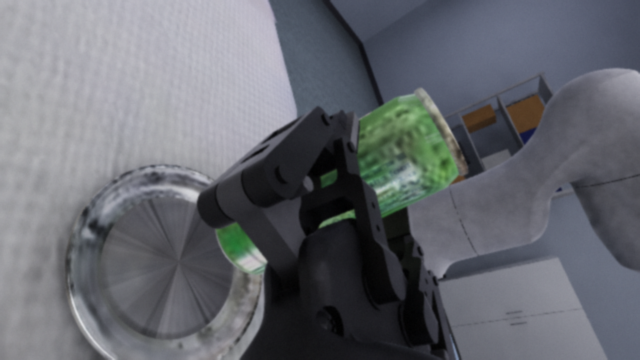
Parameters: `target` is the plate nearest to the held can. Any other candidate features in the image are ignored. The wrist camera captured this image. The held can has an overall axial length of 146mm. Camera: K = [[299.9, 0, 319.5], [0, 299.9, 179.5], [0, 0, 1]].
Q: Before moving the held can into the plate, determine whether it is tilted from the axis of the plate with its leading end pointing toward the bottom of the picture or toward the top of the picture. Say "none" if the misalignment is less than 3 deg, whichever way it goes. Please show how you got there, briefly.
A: Leading end at (241, 237)
50 mm back along its center line: (300, 206)
If it were straight, that would be at (298, 215)
The difference has a component of 7.5 px toward the top of the picture
At about 1.59 px/mm, that's 7.5 / 1.59 = 4.7 mm
Its tail end leans asin(4.7 / 50) = 5° that way, so its leading end points toward the bottom of the picture
So: down
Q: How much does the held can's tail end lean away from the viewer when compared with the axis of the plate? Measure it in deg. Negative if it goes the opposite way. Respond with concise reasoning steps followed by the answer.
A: If it were straight, the held can would be seen about 46° from end-on
It's seen about 54° from end-on
Its tail end leans 54 - 46 = 8° away from the viewer, so its leading end points toward the viewer
So: 8
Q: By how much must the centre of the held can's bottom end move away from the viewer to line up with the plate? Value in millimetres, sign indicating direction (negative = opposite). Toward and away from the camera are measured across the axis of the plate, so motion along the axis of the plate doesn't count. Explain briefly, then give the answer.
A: Leading end at (241, 237), plate at (190, 257)
Gap along the axis ≈ 27.8 mm
Pushed straight in, it lands at (215, 247)
Its miss has a component of 26.1 px away from the viewer
Scale that way ≈ 1.21 px/mm
Offset = 26.1 / 1.21 = 21.6 mm
So: -21.6
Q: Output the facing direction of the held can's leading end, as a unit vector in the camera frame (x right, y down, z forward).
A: [-0.83, 0.46, 0.31]
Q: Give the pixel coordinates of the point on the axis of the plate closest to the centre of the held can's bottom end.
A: (218, 246)
